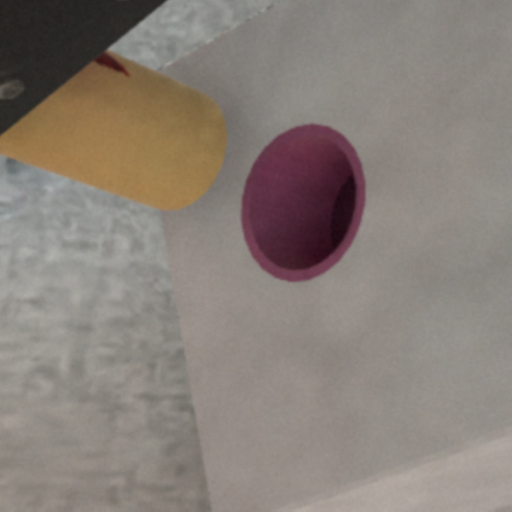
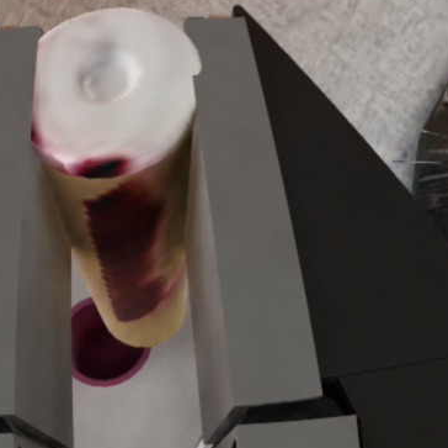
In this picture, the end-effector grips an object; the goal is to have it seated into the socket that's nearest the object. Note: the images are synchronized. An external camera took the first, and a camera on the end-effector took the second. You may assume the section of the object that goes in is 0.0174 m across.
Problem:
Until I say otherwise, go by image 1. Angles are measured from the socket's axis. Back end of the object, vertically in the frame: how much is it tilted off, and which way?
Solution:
4.8°, up
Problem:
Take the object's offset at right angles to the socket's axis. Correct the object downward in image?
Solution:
Yes
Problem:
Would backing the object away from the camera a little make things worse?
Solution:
Yes
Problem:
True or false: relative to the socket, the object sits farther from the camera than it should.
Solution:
True
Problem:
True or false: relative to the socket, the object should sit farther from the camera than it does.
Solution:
False
